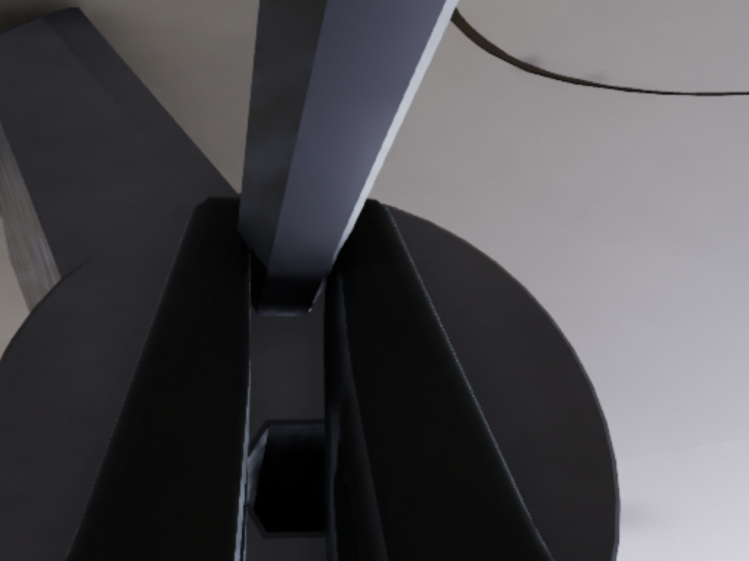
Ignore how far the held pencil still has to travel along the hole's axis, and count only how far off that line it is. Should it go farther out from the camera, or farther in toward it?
Farther in toward the camera, 5.3 mm.

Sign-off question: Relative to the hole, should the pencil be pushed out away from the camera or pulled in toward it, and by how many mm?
In toward the camera, 5.3 mm

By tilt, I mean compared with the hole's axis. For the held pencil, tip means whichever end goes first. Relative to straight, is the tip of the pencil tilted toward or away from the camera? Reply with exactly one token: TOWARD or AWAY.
AWAY

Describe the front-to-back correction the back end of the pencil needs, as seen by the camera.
Leaning away from the camera

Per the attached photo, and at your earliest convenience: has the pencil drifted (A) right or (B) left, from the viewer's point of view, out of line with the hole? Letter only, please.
B

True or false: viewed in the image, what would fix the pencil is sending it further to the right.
True
